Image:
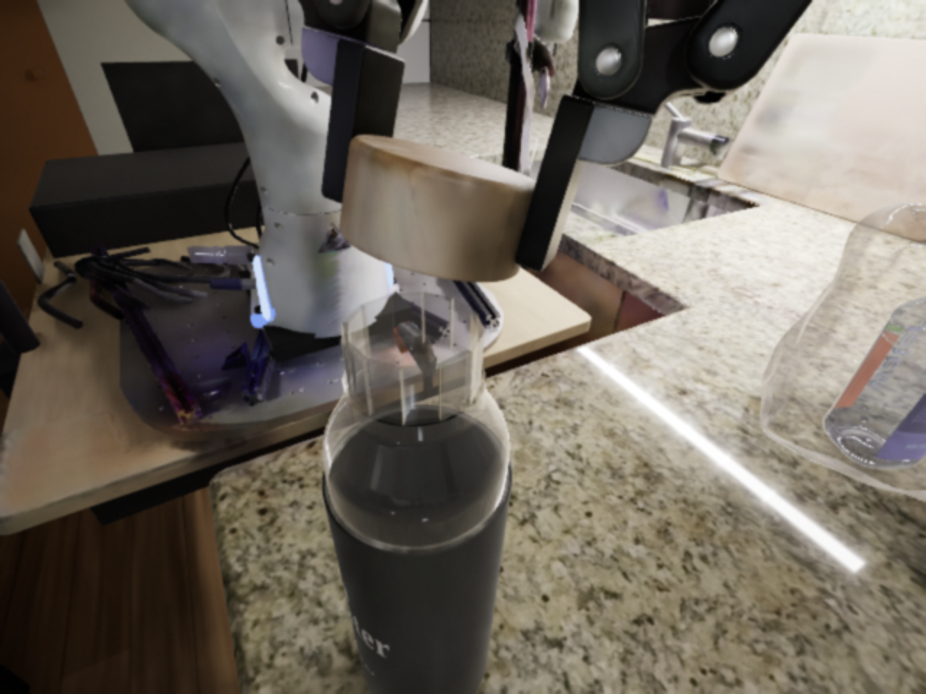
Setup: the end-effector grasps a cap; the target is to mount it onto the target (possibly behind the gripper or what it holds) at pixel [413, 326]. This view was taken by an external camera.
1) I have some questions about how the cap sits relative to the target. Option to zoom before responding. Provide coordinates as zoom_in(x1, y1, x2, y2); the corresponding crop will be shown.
zoom_in(280, 100, 610, 430)
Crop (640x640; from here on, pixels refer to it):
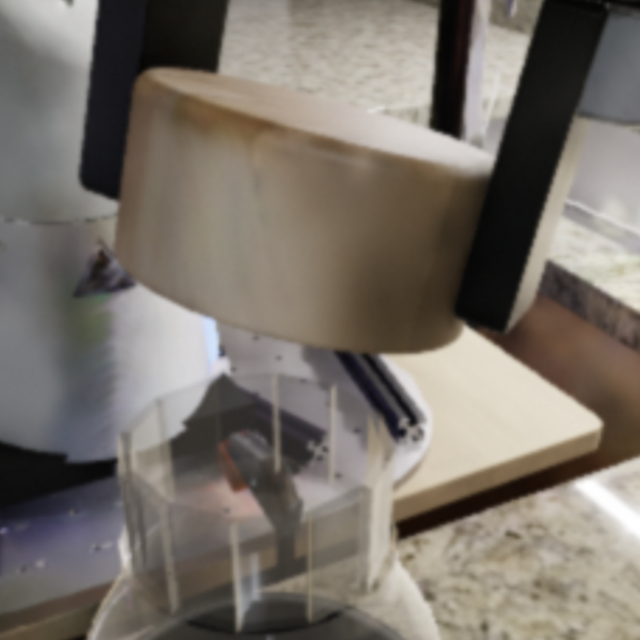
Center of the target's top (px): (257, 439)
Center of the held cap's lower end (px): (292, 286)
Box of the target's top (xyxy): [118, 373, 392, 525]
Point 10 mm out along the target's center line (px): (255, 383)
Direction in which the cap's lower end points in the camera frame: [-0.24, 0.86, 0.44]
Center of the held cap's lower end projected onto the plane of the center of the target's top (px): (294, 439)
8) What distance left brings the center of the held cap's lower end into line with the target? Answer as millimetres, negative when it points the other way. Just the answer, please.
5.8
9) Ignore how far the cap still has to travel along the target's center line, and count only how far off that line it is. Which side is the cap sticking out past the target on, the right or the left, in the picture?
right
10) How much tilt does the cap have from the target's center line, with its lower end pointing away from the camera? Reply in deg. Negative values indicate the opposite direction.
-8
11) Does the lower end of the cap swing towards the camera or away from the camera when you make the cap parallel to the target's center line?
Away
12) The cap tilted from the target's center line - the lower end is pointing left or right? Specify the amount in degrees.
Left, 13°
